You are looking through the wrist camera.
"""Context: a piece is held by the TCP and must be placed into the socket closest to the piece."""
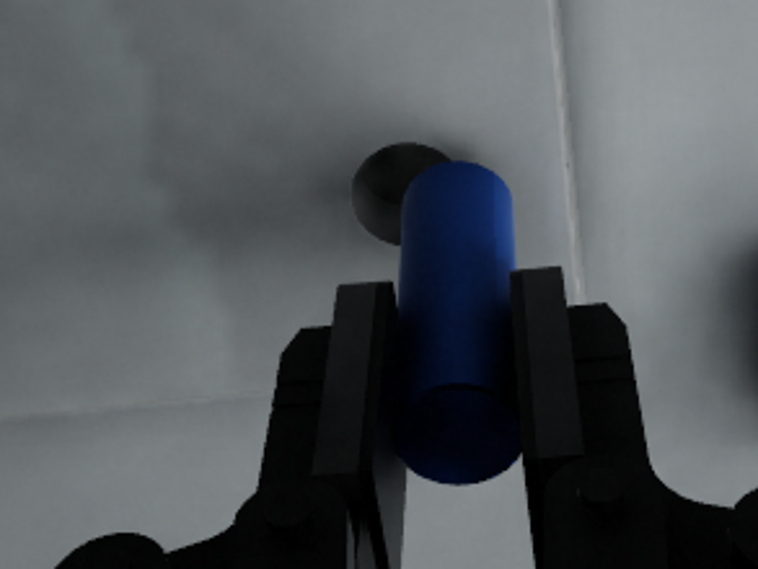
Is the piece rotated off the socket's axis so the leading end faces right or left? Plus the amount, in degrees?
0°

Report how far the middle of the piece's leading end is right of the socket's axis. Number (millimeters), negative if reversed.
7.3
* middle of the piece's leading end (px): (457, 205)
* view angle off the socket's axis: 26°
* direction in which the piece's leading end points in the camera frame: [0.01, -0.51, 0.86]
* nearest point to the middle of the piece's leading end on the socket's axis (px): (407, 205)

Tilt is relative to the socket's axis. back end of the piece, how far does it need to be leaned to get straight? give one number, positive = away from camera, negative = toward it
-8°
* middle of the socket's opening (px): (408, 195)
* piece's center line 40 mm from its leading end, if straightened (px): (461, 349)
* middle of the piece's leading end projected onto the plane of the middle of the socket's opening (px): (457, 195)
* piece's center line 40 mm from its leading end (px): (458, 387)
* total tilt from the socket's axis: 8°
